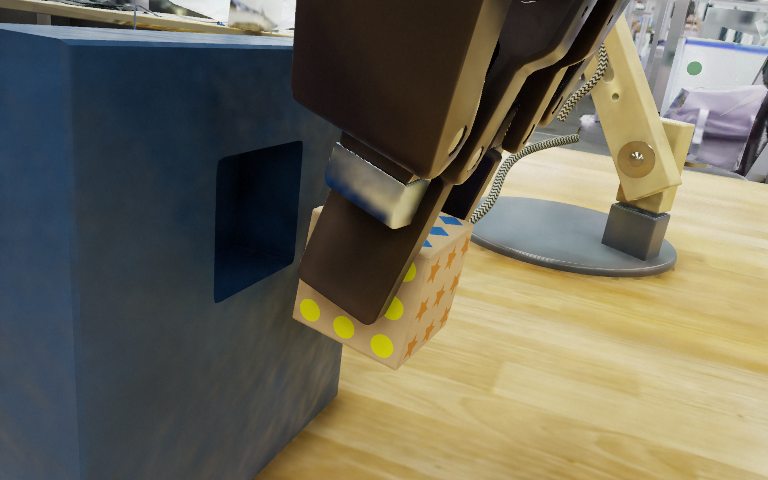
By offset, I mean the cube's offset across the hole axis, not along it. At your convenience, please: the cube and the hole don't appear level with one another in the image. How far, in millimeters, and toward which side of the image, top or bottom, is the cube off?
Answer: Toward the bottom, 2.5 mm
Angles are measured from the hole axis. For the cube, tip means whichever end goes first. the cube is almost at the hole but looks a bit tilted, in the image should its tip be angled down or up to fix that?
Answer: its tip should be angled down.
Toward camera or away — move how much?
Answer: 21.9 mm toward the camera.
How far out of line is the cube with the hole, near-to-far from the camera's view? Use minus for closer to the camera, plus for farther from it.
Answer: +21.9 mm
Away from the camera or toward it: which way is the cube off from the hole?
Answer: away
